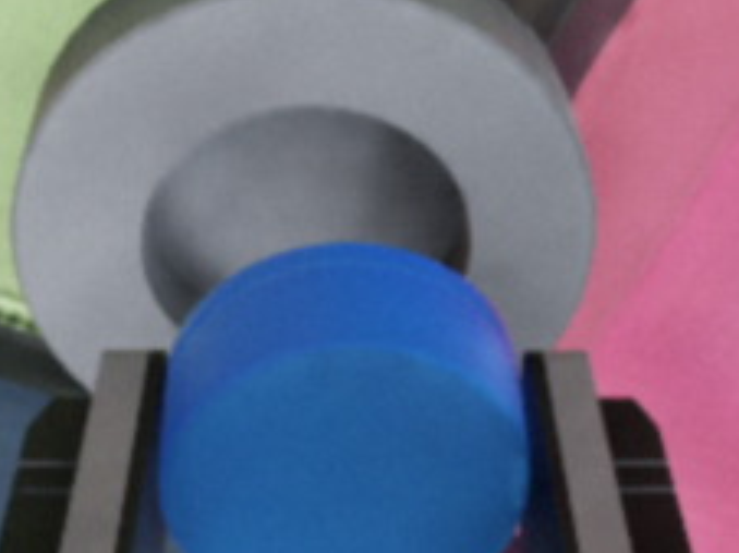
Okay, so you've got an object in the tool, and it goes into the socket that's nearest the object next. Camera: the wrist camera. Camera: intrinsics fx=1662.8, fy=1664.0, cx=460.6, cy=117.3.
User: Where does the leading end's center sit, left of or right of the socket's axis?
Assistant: right
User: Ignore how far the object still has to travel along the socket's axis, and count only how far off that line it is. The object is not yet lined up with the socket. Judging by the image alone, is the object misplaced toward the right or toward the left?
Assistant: Toward the right
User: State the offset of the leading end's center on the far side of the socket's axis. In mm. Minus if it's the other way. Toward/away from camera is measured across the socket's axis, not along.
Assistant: -2.2
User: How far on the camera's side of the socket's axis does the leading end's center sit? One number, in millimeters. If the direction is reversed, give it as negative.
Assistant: 2.2
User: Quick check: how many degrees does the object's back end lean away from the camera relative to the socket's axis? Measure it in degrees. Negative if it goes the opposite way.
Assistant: 0
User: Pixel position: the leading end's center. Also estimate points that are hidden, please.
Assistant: (343, 382)
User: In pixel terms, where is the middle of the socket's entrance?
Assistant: (307, 248)
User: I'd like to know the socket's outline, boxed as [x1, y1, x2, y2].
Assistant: [140, 105, 470, 377]
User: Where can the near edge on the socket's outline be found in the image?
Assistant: (303, 104)
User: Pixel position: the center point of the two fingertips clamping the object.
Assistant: (346, 444)
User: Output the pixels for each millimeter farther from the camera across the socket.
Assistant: 6.3
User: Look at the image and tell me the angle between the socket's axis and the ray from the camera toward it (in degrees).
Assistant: 35
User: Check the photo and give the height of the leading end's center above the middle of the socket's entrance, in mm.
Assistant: 30.3
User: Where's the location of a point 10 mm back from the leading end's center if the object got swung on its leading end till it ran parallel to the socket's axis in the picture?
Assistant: (345, 440)
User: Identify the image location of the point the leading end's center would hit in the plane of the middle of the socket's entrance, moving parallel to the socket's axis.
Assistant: (338, 233)
